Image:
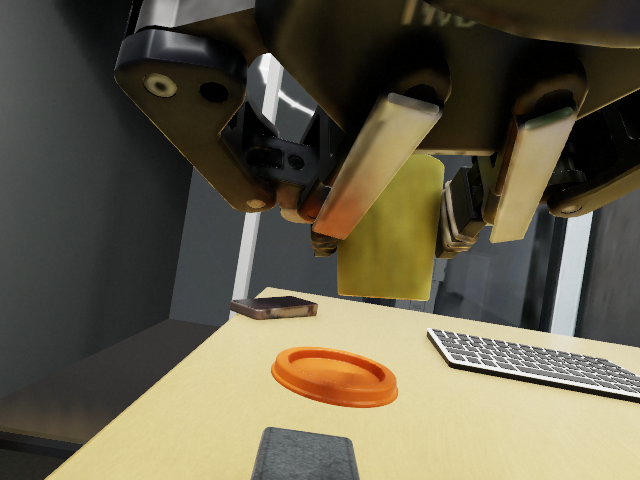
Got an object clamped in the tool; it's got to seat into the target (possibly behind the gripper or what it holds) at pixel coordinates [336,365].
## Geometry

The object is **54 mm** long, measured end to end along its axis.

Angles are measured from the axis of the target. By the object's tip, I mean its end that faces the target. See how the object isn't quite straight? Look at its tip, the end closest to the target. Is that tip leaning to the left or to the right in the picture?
Right
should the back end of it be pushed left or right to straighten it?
right
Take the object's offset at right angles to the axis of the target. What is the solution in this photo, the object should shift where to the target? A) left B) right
A
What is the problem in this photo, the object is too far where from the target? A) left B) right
B
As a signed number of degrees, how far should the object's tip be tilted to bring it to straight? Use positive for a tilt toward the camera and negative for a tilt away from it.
-8°
